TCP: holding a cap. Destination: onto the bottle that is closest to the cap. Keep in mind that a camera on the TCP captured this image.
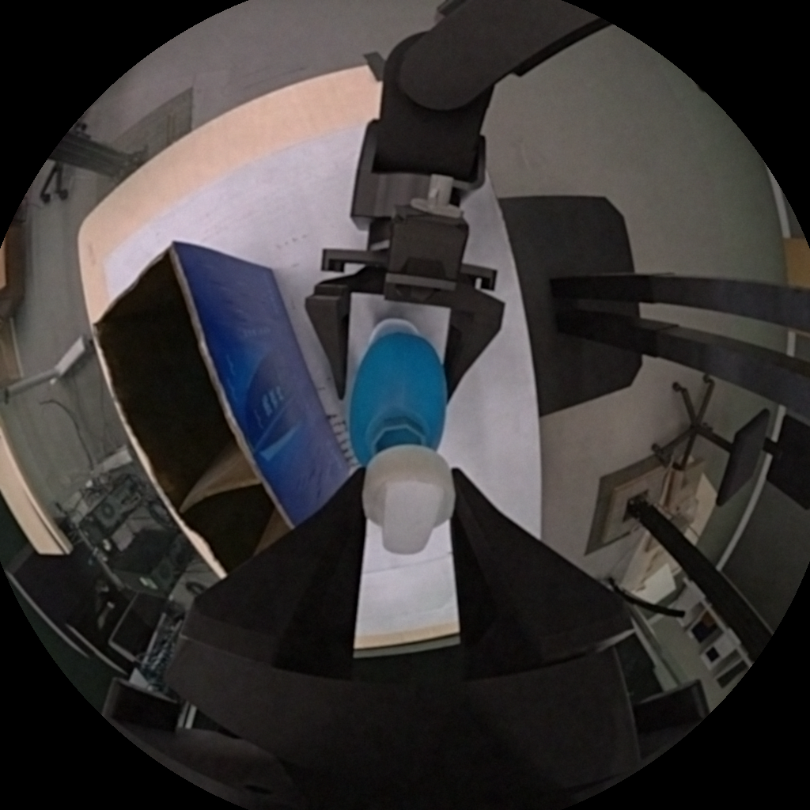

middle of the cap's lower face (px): [408, 477]
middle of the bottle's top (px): [399, 450]
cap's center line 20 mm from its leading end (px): [408, 520]
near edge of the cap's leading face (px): [404, 444]
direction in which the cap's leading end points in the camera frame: [0.01, -0.52, 0.86]
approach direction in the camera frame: [-0.06, -0.33, 0.94]
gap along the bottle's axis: 26.6 mm
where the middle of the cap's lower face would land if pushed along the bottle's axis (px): [404, 445]
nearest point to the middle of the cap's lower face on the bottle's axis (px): [402, 483]
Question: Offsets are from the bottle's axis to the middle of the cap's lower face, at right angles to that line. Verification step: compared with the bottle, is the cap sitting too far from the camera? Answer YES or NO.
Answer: NO
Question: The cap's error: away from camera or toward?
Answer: Toward the camera.
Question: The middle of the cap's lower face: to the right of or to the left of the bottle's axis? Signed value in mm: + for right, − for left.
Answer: 2.4
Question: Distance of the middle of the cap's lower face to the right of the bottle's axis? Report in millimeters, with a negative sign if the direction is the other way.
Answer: 2.4
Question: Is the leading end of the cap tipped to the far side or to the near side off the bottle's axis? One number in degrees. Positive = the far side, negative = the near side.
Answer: -12
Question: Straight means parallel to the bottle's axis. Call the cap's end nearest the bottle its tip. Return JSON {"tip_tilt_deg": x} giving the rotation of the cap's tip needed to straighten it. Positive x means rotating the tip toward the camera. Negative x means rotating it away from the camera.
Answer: {"tip_tilt_deg": -12}
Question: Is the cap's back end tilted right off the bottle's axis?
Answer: no
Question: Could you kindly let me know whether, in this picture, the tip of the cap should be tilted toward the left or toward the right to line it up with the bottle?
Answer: The tip should be tilted toward the left.
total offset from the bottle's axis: 3.4 mm
